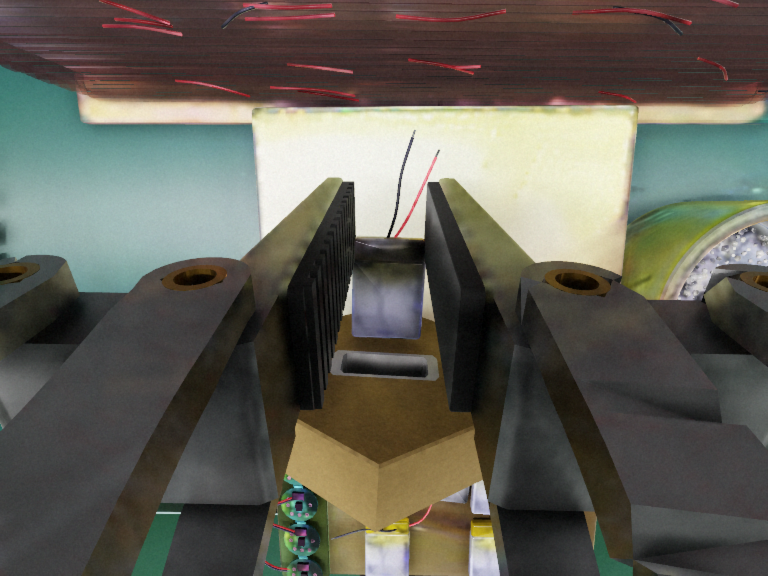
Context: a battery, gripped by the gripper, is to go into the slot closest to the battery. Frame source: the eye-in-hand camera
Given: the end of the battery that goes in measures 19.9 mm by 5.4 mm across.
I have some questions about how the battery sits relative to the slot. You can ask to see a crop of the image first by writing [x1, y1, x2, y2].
[190, 80, 550, 440]
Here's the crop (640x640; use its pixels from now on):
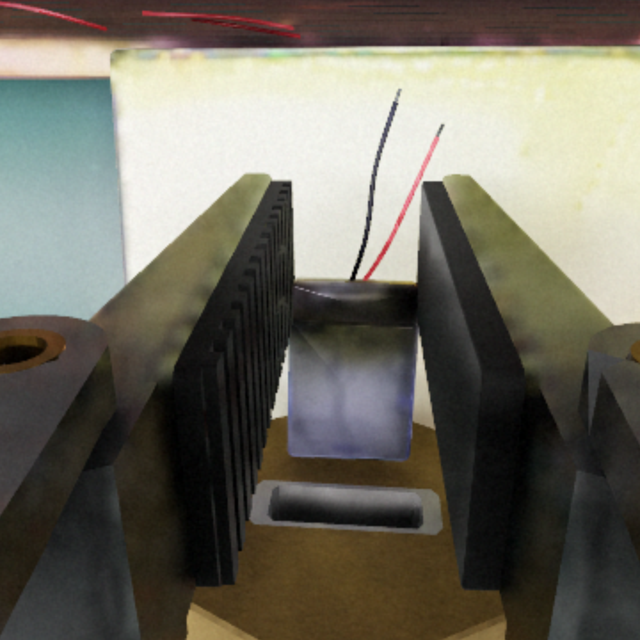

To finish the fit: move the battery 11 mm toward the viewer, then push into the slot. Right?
No. Swing the battery's tail end 9° toward the viewer, pivoting on its leading end. Then make that move, and push it straight in.
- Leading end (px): (348, 454)
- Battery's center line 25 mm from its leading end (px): (354, 306)
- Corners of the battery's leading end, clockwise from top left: (289, 444), (408, 449), (410, 463), (286, 458)
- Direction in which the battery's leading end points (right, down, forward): [-0.04, 0.94, 0.33]
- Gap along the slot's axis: 2 mm
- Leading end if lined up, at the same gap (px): (346, 496)
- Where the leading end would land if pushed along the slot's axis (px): (348, 462)
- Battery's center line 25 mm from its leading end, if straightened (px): (355, 314)
